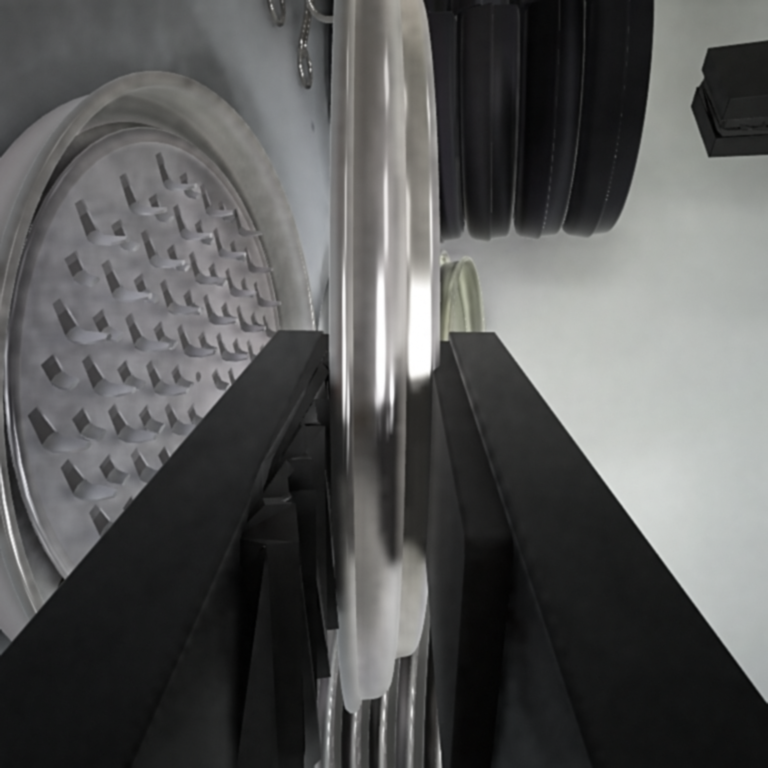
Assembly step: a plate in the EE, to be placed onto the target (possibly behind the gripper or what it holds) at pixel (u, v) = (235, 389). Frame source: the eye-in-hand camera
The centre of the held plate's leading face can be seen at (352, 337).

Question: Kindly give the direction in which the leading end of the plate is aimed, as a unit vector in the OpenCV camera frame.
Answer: [-1.00, 0.00, -0.02]
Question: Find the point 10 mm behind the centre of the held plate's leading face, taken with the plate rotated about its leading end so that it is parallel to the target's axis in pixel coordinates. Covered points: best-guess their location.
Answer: (394, 337)
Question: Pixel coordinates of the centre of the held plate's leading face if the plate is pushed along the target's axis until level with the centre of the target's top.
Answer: (221, 338)
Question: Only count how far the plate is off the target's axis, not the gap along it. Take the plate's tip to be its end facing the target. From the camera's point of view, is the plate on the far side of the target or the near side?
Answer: The near side
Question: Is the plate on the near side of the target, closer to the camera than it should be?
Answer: Yes
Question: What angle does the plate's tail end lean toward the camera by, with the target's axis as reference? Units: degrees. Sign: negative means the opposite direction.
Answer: -11.9
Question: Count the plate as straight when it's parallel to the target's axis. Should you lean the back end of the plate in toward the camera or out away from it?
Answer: toward
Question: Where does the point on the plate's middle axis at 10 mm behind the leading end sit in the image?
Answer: (395, 337)
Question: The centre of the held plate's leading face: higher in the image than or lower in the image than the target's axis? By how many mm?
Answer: higher, 12.7 mm
